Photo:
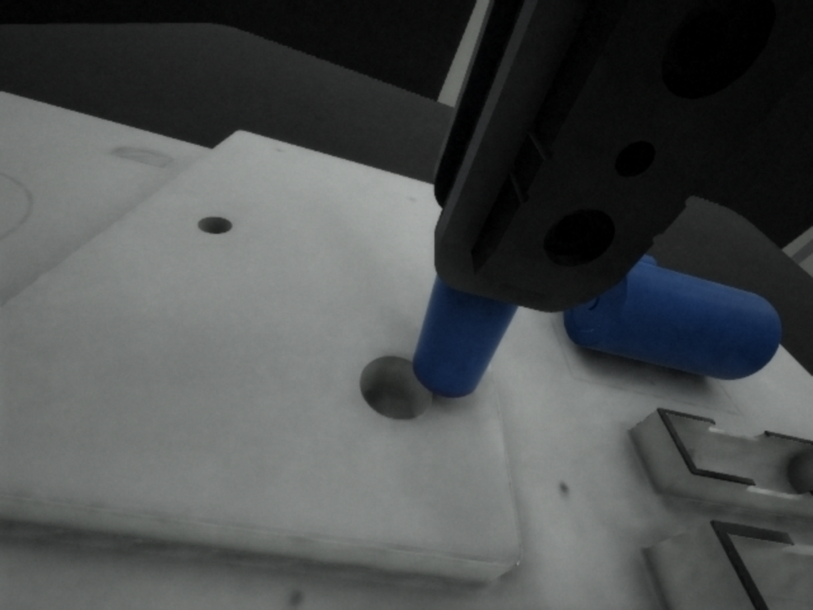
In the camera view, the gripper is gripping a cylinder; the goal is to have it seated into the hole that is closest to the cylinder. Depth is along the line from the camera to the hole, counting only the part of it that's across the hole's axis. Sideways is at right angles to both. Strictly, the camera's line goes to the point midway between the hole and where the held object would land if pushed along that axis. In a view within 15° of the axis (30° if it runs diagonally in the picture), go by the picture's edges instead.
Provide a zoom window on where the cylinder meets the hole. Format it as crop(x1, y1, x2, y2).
crop(280, 270, 560, 550)
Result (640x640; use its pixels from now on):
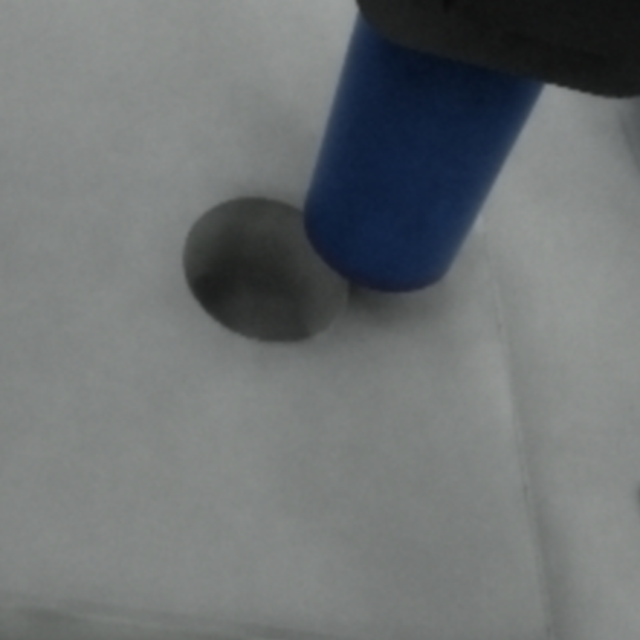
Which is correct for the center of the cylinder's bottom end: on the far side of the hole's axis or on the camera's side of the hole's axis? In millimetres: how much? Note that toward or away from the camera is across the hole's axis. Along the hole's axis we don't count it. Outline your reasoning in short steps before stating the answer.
Leading end at [379, 227], hole at [268, 264]
Gap along the axis ≈ 4.6 mm
Pushed straight in, it lands at [365, 253]
Its miss has a component of 53.8 px away from the camera
Scale that way ≈ 7.69 px/mm
Offset = 53.8 / 7.69 = 7.0 mm
Final answer: 7.0 mm to the far side
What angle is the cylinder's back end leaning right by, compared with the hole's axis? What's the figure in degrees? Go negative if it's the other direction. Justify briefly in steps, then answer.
Leading end at [379, 227]
20 mm back along its center line: [434, 82]
If it were straight, that would be at [457, 85]
The difference has a component of 21.9 px left
At about 11.91 px/mm, that's 21.9 / 11.91 = 1.8 mm
Its back end leans asin(1.8 / 20) = 5° that way, so its leading end points right
Final answer: -5
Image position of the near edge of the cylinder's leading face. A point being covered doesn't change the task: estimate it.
[354, 287]
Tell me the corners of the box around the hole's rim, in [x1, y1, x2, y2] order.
[184, 197, 348, 341]
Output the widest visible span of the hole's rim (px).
168
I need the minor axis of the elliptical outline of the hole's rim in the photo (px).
137
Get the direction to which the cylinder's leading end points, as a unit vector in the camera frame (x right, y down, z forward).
[-0.16, 0.73, 0.66]
